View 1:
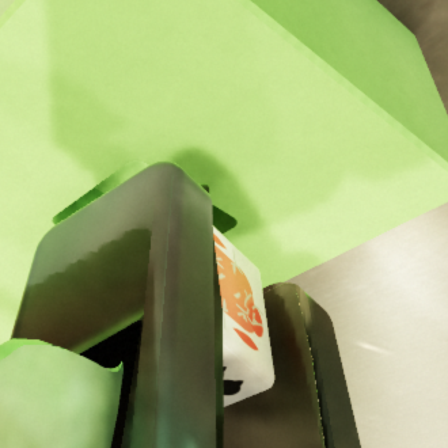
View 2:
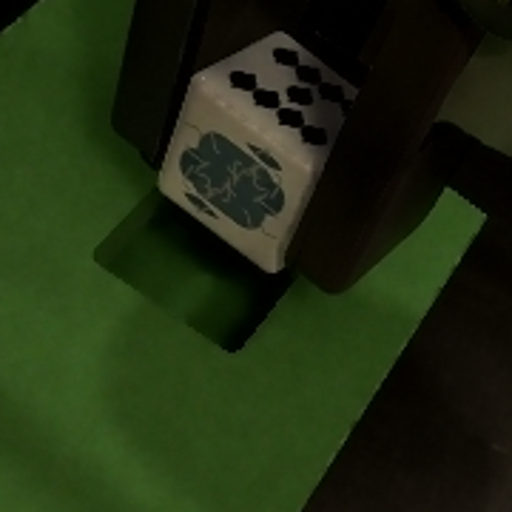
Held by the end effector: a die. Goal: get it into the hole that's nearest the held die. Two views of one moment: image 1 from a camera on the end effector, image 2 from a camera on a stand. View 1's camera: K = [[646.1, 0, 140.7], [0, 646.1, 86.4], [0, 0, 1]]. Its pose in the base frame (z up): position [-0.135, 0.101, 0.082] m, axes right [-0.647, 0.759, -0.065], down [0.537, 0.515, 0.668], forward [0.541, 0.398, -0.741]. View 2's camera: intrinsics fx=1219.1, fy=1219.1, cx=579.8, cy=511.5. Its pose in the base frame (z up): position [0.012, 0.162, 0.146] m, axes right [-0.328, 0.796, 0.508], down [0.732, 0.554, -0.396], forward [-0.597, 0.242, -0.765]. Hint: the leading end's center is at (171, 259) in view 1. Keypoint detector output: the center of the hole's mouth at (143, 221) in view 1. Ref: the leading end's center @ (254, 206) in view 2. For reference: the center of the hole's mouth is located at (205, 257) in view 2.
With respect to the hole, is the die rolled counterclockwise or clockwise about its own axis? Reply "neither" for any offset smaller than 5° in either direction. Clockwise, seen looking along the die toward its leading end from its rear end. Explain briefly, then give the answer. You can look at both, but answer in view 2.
Across its leading end, its midline runs from (195, 161) to (312, 250)
Matched to the hole, that would run from (189, 165) to (317, 245)
So it's rolled about 9° clockwise
So: Clockwise
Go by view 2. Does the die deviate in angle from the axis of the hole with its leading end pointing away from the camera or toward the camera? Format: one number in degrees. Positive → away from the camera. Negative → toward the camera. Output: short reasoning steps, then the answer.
Leading end at (254, 206)
10 mm back along its center line: (280, 138)
If it were straight, that would be at (282, 150)
The difference has a component of 9.8 px away from the camera
At about 6.87 px/mm, that's 9.8 / 6.87 = 1.4 mm
Its rear end leans asin(1.4 / 10) = 8° that way, so its leading end points toward the camera
So: -8
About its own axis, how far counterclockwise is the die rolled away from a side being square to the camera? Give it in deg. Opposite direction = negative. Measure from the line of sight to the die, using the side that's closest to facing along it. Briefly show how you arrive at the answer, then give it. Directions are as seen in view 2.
Across its leading end, its midline runs from (195, 161) to (312, 250)
Square to the camera, that would run from (183, 174) to (322, 236)
So it's rolled about 21° clockwise
So: -21
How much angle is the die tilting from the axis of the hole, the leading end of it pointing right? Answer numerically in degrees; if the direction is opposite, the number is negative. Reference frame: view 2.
+4
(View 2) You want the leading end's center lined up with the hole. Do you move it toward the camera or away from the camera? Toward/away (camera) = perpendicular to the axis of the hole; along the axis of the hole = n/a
Toward
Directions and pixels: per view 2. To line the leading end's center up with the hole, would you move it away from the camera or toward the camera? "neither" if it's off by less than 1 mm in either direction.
Toward
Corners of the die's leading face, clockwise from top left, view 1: (80, 250), (181, 190), (263, 268), (163, 317)
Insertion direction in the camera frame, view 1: [0.06, -0.67, 0.74]
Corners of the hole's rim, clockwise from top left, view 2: (176, 161), (312, 257), (236, 357), (87, 257)
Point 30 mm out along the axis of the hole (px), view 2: (292, 81)
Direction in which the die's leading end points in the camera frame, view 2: [-0.47, 0.54, 0.70]
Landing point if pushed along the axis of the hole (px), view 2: (235, 241)
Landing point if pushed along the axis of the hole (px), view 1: (173, 212)
